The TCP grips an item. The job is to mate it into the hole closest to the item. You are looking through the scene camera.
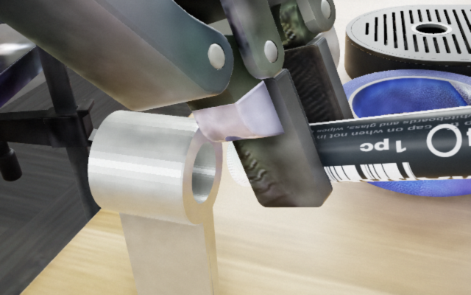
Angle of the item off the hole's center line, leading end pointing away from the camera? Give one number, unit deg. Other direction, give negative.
24
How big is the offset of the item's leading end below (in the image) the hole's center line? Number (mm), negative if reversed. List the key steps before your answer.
Leading end at [244, 158], hole at [204, 172]
Gap along the axis ≈ 11.6 mm
Pushed straight in, it lands at [211, 153]
Its miss has a component of 19.5 px up in the image
Scale that way ≈ 3.09 px/mm
Offset = 19.5 / 3.09 = 6.3 mm
Final answer: -6.3
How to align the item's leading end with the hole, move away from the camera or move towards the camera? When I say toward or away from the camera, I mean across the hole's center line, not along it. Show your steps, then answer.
Leading end at [244, 158], hole at [204, 172]
Gap along the axis ≈ 11.6 mm
Pushed straight in, it lands at [211, 153]
Its miss has a component of 4.4 px away from the camera
Scale that way ≈ 1.1 px/mm
Offset = 4.4 / 1.1 = 4.0 mm
Final answer: towards
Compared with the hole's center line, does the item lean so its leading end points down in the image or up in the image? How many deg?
down, 8°
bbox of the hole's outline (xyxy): [191, 141, 215, 203]
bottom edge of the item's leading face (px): [244, 186]
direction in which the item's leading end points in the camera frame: [-0.75, 0.07, 0.65]
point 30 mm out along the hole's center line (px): [295, 185]
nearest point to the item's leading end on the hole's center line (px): [238, 177]
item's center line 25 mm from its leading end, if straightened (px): [322, 168]
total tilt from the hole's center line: 25°
